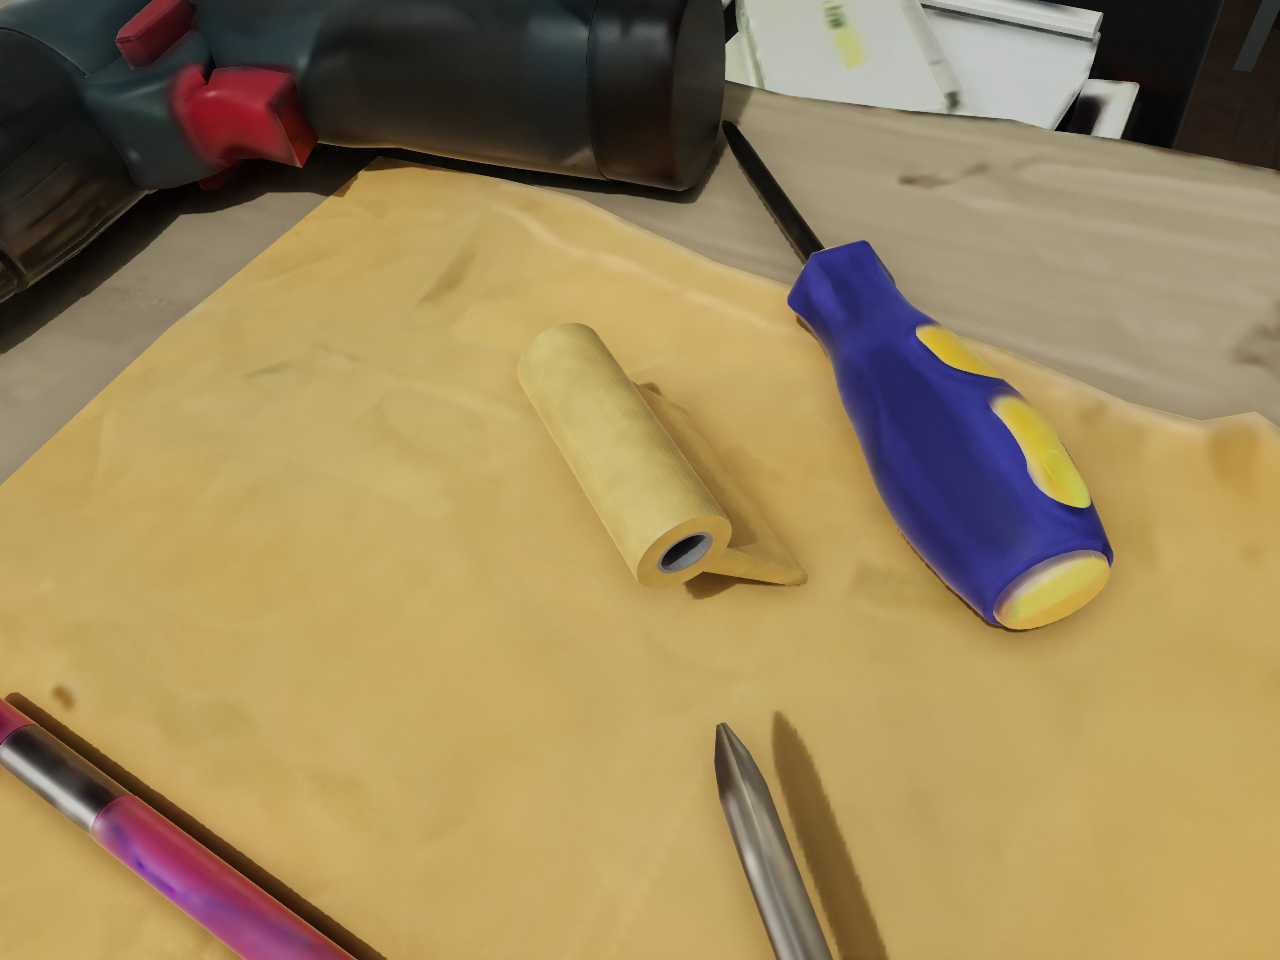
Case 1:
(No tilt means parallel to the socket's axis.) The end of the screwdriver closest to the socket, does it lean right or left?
It leans right.
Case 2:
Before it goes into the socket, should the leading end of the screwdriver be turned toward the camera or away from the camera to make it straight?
away
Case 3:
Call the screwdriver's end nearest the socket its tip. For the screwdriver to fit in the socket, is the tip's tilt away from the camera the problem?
No
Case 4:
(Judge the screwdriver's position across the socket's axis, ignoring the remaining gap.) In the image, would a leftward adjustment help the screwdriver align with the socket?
No
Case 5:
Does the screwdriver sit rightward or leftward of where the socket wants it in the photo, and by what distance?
Leftward, 7.8 mm
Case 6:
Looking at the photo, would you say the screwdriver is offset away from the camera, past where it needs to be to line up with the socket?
No
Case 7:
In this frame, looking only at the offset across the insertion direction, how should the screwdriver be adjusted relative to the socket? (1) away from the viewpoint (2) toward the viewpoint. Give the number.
1
